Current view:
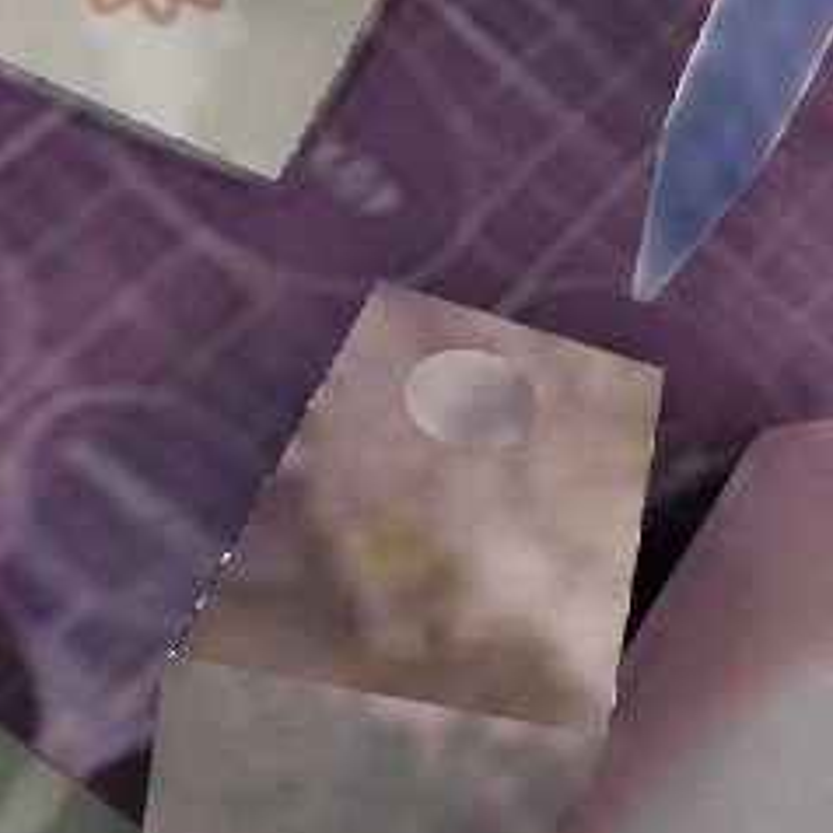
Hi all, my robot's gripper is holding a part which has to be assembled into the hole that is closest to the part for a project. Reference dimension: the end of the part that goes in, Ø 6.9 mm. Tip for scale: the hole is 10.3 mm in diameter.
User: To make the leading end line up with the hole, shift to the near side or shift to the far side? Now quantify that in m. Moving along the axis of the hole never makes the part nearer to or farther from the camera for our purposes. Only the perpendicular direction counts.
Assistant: 0.001 m to the far side
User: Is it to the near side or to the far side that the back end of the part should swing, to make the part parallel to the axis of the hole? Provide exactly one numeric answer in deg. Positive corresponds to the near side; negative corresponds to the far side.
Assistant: -1
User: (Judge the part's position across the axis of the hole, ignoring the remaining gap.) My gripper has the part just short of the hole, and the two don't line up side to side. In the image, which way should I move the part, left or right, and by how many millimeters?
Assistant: Left, 8 mm
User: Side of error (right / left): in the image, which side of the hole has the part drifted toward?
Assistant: Right
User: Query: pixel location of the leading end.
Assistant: (641, 294)
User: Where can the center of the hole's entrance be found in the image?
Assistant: (473, 397)
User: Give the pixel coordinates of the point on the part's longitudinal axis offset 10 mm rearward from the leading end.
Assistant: (691, 192)
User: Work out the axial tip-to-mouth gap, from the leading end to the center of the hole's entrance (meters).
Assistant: 0.017
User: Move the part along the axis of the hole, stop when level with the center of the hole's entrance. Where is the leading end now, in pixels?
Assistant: (572, 438)
